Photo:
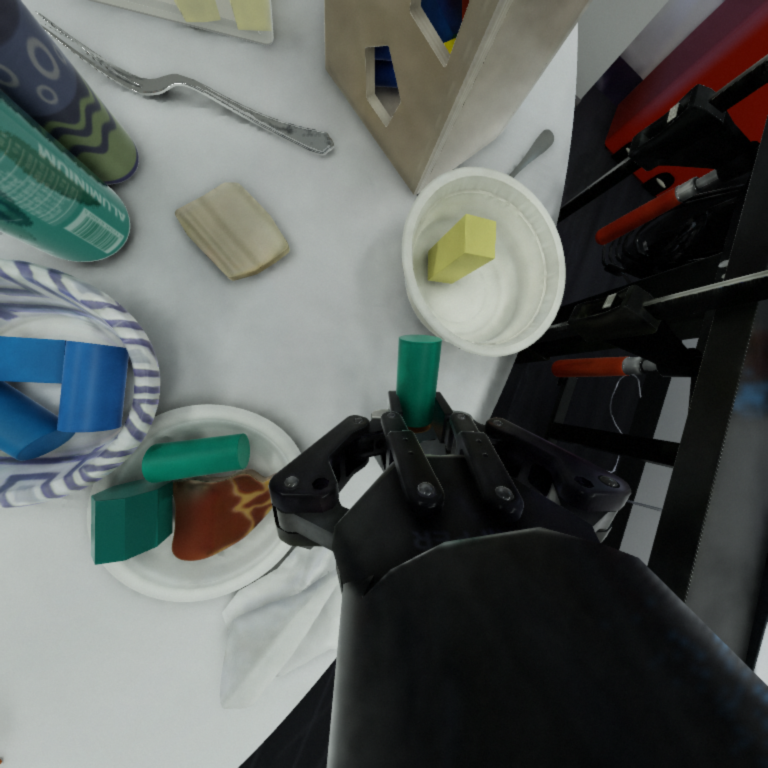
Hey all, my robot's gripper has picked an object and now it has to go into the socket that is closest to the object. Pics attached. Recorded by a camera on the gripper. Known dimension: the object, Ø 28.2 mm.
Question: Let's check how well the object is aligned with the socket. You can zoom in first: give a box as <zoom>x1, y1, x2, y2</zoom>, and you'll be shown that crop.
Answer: <zoom>360, 330, 500, 470</zoom>
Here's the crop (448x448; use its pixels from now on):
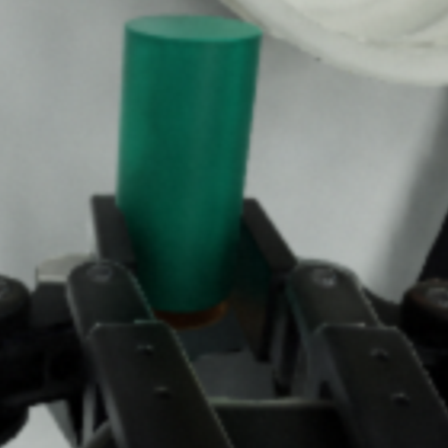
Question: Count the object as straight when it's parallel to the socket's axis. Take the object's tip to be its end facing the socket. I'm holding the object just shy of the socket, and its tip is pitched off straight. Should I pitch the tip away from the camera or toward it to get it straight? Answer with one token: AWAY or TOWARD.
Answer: TOWARD
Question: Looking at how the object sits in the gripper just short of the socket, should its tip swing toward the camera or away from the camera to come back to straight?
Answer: Its tip should swing 5.8° toward the camera.
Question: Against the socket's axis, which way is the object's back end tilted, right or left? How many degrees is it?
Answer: 1.1 degrees right
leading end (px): [171, 280]
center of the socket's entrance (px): [161, 299]
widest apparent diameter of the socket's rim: 124 px
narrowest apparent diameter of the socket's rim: 54 px
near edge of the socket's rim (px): [159, 328]
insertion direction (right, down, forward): [-0.02, 0.96, 0.28]
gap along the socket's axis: 5.1 mm
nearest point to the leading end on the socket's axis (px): [163, 279]
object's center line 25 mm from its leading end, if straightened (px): [177, 178]
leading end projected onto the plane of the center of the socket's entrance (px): [170, 300]
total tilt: 5.9 degrees
